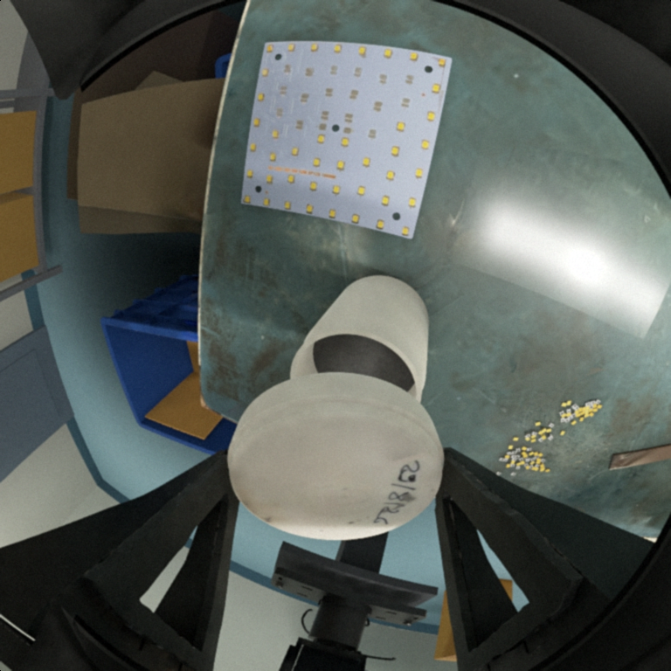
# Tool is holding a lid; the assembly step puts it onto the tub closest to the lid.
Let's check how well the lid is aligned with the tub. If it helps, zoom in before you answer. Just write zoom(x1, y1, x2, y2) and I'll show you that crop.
zoom(150, 290, 430, 570)
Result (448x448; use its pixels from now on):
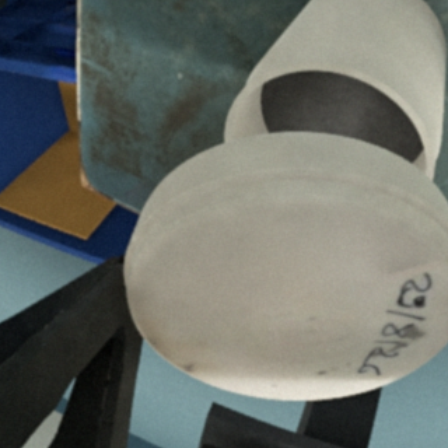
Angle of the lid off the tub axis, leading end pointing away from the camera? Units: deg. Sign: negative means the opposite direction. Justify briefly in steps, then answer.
Leading end at (297, 262)
10 mm back along its center line: (297, 302)
If it were straight, that would be at (281, 300)
The difference has a component of 2.4 px toward the camera
At about 3.15 px/mm, that's 2.4 / 3.15 = 0.8 mm
Its tail end leans asin(0.8 / 10) = 5° that way, so its leading end points away from the camera
So: 5
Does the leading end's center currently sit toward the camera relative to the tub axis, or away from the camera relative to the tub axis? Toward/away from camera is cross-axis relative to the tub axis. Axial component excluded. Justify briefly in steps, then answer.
Leading end at (297, 262), tub at (325, 161)
Gap along the axis ≈ 33.6 mm
Pushed straight on, it lands at (335, 162)
Its miss has a component of 2.3 px toward the camera
Scale that way ≈ 3.2 px/mm
Offset = 2.3 / 3.2 = 0.7 mm
So: toward
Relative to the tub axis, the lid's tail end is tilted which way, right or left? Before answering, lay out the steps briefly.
Leading end at (297, 262)
10 mm back along its center line: (297, 302)
If it were straight, that would be at (281, 300)
The difference has a component of 14.5 px right
At about 5.52 px/mm, that's 14.5 / 5.52 = 2.6 mm
Its tail end leans asin(2.6 / 10) = 15° that way, so its leading end points left
So: right
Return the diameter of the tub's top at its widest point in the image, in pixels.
214 px
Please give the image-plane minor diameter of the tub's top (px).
169 px
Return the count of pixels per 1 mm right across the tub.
4.1
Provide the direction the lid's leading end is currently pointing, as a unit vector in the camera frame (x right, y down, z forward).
[0.01, -0.46, 0.89]
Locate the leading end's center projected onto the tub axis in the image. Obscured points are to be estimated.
(284, 259)
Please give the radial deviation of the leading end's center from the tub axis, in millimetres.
2.7 mm
